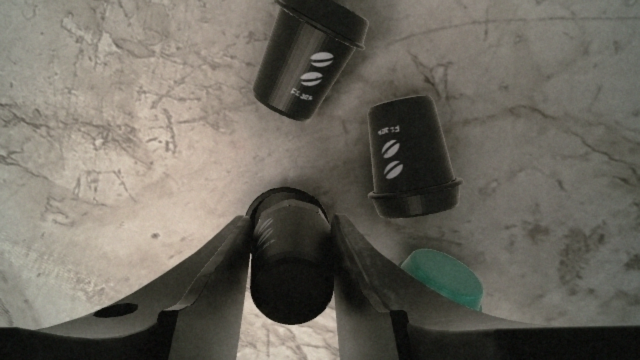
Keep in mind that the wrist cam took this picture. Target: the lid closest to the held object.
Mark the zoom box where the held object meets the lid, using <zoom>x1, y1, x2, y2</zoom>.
<zoom>210, 140, 380, 310</zoom>
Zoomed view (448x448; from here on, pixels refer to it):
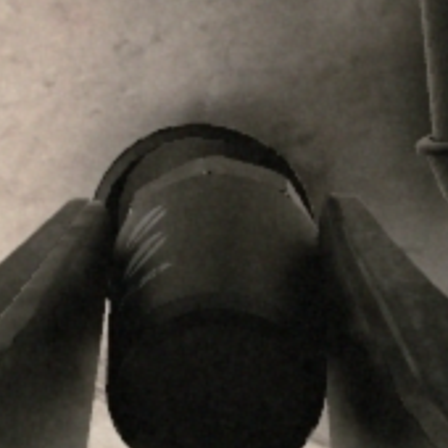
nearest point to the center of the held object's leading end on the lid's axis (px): (193, 258)
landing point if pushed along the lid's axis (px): (225, 227)
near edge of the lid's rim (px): (230, 142)
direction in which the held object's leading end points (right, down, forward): [-0.05, -0.30, 0.95]

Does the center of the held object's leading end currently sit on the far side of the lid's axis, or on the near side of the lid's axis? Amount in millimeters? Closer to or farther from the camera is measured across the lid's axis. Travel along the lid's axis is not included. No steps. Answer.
near side, 3 mm

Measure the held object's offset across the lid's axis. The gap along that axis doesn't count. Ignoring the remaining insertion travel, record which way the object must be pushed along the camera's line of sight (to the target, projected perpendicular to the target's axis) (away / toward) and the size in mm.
Away, 3 mm
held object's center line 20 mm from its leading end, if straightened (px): (204, 301)
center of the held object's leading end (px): (219, 249)
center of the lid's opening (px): (201, 236)
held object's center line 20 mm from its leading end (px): (218, 313)

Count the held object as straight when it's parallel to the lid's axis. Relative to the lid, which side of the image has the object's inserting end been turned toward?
Left

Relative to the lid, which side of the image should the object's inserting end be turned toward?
Right
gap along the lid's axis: 10 mm

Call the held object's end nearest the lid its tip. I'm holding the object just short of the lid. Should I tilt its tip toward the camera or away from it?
Away from the camera.

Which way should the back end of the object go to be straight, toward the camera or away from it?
Toward the camera, by 3°.
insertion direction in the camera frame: [0.03, -0.21, 0.98]
